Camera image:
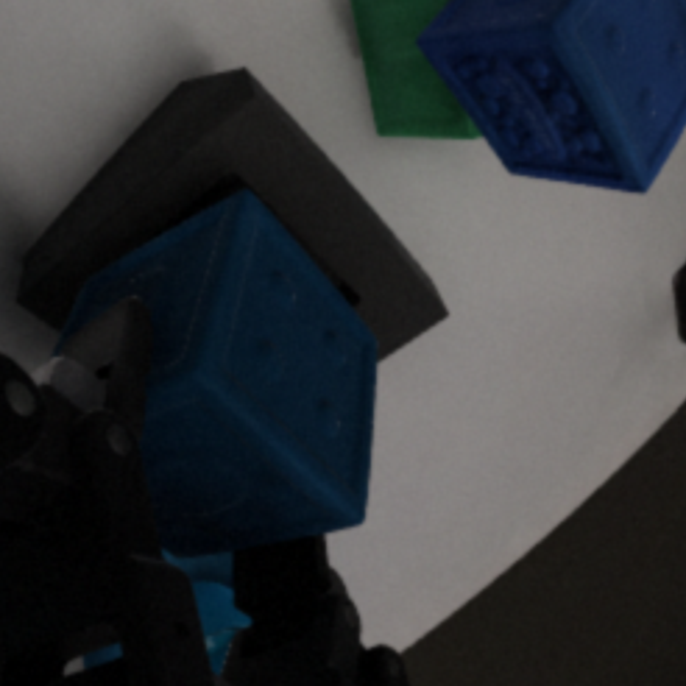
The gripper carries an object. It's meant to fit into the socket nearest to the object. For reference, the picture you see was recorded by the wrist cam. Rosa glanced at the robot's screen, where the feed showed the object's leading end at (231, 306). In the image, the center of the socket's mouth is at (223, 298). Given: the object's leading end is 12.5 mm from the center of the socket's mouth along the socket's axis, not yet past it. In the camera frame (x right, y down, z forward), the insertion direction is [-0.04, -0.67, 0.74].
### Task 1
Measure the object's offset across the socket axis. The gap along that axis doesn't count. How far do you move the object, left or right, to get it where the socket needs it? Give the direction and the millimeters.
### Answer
2 mm left
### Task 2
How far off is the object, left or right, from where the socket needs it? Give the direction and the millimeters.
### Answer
2 mm right
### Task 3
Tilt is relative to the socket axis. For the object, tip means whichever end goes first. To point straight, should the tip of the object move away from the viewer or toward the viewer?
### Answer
away
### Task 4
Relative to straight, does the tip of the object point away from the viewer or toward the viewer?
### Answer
toward
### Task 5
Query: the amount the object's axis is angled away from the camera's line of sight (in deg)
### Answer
46
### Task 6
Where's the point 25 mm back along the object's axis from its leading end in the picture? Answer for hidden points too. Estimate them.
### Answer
(212, 382)
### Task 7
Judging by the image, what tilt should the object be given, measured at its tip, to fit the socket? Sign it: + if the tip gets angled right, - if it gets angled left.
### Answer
-16°
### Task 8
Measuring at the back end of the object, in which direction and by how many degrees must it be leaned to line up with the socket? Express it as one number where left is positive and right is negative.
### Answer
-16°
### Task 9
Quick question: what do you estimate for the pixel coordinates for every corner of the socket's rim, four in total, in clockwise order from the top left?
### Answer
(77, 299), (232, 168), (363, 300), (215, 400)
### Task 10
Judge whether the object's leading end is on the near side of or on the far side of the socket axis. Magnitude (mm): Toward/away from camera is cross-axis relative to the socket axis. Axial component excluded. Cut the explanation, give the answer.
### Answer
7 mm to the near side
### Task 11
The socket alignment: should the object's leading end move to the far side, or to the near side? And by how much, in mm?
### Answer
7 mm to the far side
